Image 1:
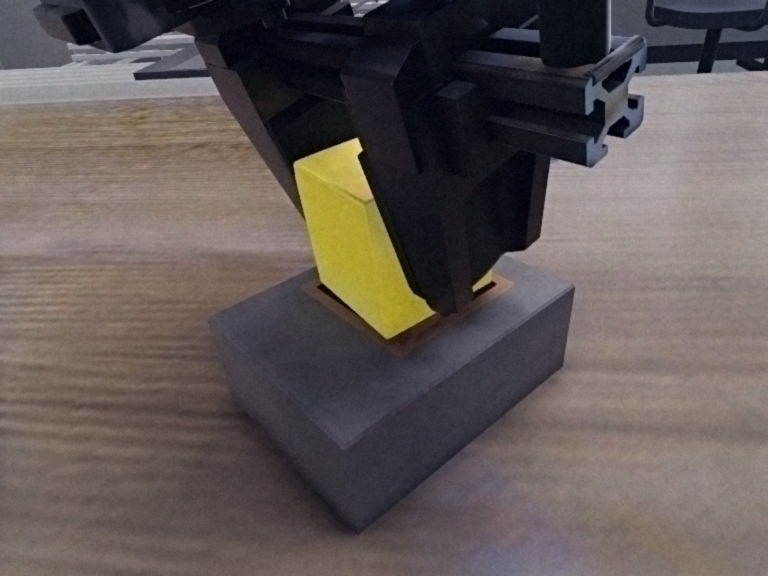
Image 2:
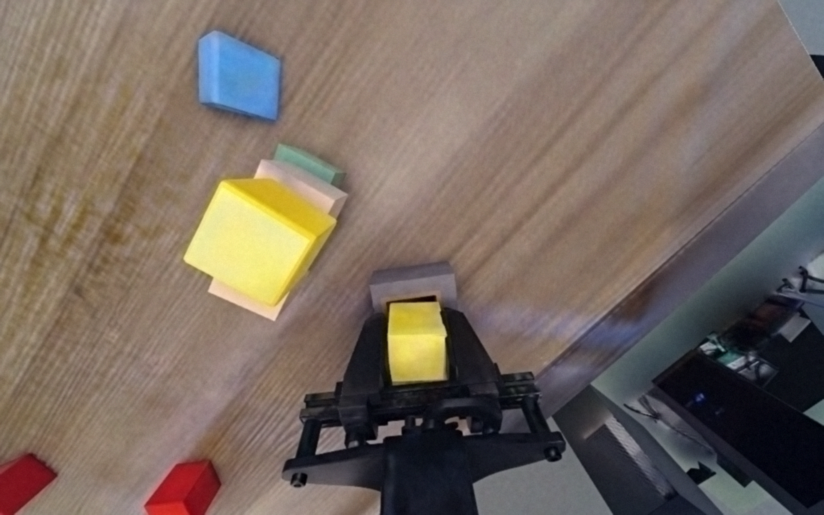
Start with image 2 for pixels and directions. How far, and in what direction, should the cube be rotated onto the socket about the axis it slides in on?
7 degrees counterclockwise
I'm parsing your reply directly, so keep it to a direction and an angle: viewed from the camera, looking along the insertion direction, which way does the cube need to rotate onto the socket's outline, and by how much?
counterclockwise 7°
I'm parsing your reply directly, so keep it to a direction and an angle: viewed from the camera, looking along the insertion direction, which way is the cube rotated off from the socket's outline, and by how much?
clockwise 7°
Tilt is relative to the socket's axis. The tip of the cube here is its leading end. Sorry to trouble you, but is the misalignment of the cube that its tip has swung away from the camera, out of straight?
No
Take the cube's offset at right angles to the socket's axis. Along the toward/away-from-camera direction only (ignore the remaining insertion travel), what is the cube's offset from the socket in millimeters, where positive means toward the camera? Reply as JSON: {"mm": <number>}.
{"mm": -0.7}
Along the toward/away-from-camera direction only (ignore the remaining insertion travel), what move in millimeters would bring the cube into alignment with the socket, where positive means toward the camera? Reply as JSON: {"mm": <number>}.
{"mm": 0.7}
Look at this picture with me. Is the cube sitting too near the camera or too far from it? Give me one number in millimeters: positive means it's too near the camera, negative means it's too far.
-0.7 mm
